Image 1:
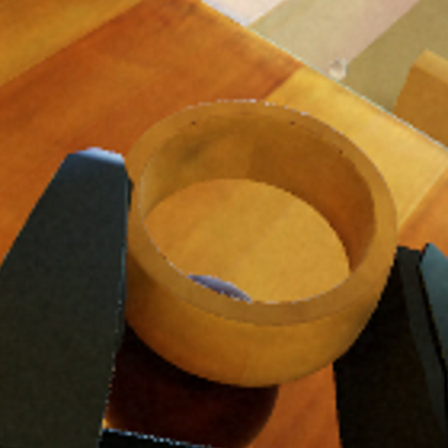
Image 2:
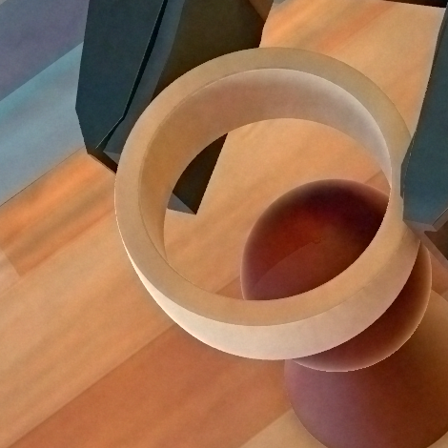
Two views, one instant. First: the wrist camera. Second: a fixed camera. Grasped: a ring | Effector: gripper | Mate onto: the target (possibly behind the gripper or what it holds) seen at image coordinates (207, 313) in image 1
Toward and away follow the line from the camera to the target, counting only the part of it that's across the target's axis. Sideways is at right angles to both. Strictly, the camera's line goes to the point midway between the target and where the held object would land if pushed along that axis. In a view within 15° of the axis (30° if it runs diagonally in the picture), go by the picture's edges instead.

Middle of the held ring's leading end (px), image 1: (242, 263)
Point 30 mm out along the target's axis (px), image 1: (248, 186)
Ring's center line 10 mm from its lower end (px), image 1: (252, 222)
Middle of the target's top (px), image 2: (319, 239)
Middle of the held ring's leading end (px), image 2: (279, 223)
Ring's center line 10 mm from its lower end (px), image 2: (269, 195)
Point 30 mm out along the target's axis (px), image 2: (280, 156)
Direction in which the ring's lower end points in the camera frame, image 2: [0.11, 0.39, 0.92]
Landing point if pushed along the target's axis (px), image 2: (292, 248)
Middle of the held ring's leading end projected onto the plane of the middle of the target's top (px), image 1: (229, 303)

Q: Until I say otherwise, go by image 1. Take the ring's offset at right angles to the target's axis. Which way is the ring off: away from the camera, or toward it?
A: away

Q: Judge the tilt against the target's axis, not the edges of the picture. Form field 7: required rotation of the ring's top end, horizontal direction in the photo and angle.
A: Right, 3°

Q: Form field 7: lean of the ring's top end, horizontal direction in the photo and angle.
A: Left, 3°

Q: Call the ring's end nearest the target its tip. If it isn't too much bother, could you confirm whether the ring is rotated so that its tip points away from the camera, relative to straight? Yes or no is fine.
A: Yes

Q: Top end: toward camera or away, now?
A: toward

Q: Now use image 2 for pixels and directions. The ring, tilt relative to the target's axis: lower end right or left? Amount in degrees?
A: 4° left
